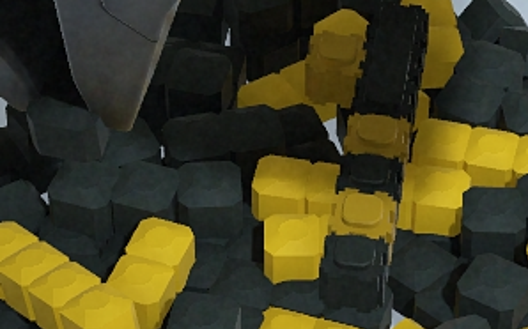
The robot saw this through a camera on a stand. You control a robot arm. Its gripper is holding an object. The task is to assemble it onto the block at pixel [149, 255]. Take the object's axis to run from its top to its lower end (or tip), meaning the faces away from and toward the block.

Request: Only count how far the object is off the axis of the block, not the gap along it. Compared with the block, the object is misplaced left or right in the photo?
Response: Left
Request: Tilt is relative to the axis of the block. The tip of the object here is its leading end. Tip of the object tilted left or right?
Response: Right
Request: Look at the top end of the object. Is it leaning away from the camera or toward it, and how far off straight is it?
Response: Toward the camera, 9 degrees
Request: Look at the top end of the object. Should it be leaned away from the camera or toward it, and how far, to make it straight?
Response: Away from the camera, 9 degrees
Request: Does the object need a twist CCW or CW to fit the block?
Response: It needs a 6° twist CW.
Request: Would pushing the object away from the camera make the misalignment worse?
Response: Yes
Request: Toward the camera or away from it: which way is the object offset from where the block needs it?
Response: Away
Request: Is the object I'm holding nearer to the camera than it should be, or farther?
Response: It's farther than it should be.
